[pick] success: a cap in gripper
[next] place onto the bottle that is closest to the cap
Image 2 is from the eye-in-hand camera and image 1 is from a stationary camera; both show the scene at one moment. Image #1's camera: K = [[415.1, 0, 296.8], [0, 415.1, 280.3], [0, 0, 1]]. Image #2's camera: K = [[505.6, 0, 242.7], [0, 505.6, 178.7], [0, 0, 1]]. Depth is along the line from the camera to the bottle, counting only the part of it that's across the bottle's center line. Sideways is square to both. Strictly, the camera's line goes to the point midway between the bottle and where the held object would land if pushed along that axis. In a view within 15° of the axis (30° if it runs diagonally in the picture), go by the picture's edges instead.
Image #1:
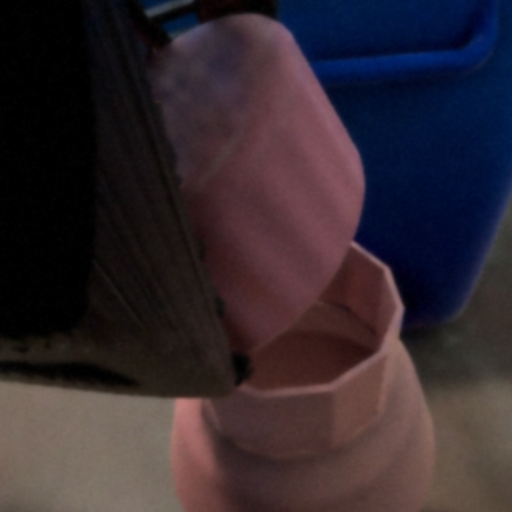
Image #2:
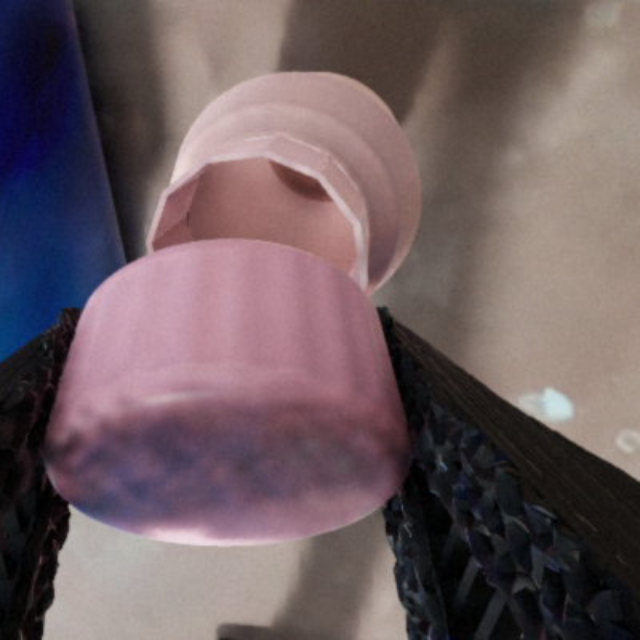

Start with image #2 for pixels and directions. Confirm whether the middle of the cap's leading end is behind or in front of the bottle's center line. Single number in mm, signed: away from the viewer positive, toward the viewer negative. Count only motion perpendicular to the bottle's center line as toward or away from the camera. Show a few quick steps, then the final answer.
Image #2: leading end at (230, 335), bottle at (251, 261)
Image #1: leading end at (236, 237), bottle at (287, 297)
Let g be the gap along the axis, d the offset away from image #2's camera, and s the offset to the right in image #2
s ≈ 3.6 mm
In image #2 it looks 13.4 mm out along the axis: 0.42 g + 0.91 d - 0.04 s = 13.4
In image #1 it looks 12.4 mm out along the axis: 0.7 g + 0.43 d - 0.57 s = 12.4
Solving: g = 16.1 mm, d = 7.5 mm
Answer: 7.5
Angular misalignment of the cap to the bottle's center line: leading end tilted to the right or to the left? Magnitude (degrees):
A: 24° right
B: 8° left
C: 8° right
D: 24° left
D
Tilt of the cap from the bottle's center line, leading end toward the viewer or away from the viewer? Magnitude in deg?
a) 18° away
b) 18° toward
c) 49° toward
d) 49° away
b
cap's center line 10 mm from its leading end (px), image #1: (200, 204)
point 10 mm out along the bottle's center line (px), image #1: (283, 262)
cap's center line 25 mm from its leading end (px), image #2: (229, 483)
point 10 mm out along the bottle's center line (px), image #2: (240, 280)
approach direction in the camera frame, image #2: [0.24, -0.20, 0.95]
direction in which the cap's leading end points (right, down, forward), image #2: [-0.01, -0.61, 0.79]
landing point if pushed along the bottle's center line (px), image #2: (249, 298)
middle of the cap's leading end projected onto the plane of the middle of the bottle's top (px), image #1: (248, 295)
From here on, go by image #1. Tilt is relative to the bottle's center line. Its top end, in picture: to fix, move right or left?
right
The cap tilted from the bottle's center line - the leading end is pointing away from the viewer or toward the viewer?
away
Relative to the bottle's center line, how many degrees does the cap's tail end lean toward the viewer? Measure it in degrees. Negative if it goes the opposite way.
7
